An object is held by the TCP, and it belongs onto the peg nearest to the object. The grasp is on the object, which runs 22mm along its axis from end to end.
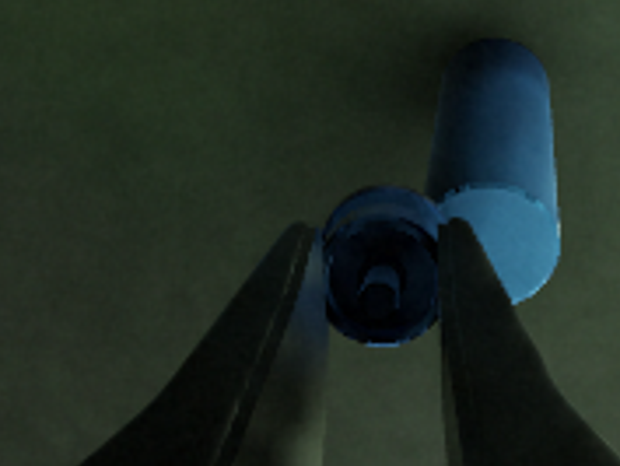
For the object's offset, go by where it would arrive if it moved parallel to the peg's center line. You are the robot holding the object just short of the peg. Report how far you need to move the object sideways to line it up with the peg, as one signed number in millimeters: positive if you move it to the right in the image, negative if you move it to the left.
+11 mm
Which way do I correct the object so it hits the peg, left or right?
right
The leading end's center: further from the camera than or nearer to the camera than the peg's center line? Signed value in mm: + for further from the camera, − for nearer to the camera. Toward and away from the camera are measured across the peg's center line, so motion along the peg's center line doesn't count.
0
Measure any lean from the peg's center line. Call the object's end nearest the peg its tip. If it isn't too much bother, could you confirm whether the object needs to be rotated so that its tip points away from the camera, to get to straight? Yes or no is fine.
No
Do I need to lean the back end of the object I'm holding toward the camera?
No.
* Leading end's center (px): (387, 247)
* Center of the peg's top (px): (487, 248)
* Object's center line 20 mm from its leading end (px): (379, 296)
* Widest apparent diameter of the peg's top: 145 px
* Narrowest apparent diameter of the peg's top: 125 px
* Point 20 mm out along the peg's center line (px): (482, 349)
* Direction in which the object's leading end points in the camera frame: [0.05, -0.07, 1.00]
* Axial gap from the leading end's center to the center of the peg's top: 3 mm
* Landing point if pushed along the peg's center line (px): (389, 233)
